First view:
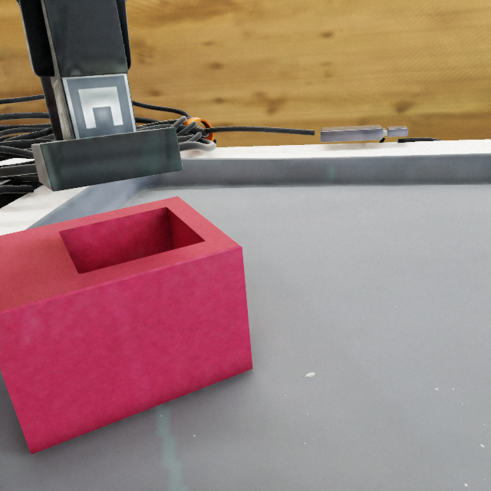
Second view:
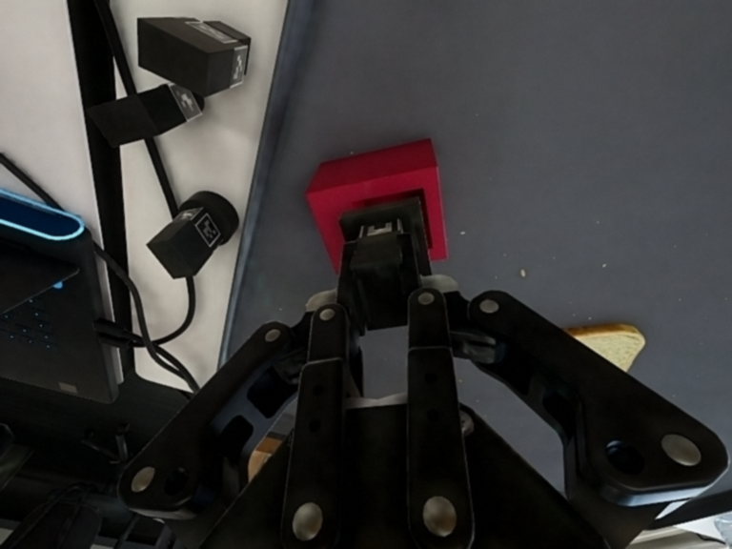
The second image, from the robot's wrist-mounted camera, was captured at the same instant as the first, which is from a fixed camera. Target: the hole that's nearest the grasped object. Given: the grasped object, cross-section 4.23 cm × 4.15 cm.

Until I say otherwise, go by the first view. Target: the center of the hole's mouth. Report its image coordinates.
[128, 236]
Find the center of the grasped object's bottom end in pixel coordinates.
[107, 177]
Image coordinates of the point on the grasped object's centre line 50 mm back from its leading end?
[77, 22]
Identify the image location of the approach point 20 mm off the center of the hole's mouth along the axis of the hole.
[117, 182]
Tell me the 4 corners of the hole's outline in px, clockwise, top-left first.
[58, 231], [167, 206], [205, 241], [75, 275]
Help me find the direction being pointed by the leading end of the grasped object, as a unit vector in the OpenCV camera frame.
[0.12, 0.96, 0.26]
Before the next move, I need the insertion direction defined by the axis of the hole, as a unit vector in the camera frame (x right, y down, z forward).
[0.08, 0.91, 0.42]
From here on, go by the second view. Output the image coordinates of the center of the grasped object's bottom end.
[387, 238]
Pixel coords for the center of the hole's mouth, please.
[393, 226]
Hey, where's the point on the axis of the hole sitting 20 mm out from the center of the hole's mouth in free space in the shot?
[393, 244]
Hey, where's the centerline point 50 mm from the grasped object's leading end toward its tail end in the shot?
[384, 284]
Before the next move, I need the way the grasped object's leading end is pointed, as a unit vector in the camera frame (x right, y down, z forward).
[0.08, -0.49, 0.87]
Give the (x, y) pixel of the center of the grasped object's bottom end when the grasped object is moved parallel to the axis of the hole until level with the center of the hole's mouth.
[388, 220]
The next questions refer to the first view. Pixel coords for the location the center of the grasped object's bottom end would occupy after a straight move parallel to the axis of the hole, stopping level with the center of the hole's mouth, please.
[118, 233]
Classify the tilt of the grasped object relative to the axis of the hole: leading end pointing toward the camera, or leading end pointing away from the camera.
toward
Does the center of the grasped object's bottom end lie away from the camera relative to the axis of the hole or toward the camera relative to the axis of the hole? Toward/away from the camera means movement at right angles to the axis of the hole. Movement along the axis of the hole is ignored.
away
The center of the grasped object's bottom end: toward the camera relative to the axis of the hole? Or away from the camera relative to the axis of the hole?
away
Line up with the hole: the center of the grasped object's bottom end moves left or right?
right
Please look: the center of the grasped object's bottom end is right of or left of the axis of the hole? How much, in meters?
left, 0.003 m
